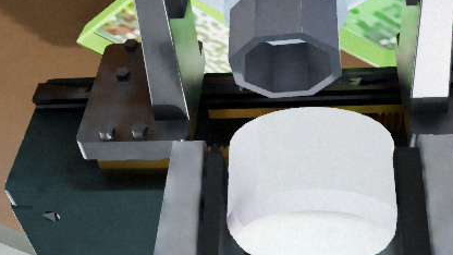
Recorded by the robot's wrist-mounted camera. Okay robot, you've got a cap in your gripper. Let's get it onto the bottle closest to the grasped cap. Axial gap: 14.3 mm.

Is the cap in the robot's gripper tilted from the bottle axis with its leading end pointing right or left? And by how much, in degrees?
0°
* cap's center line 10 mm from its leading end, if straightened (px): (311, 219)
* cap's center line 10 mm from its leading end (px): (312, 218)
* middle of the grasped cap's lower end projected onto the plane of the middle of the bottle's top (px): (308, 63)
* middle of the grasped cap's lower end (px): (310, 150)
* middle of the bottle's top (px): (285, 67)
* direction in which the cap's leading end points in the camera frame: [0.04, -0.87, 0.50]

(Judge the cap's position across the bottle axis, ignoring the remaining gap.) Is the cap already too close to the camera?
Yes

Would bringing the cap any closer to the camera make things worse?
Yes
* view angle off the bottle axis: 55°
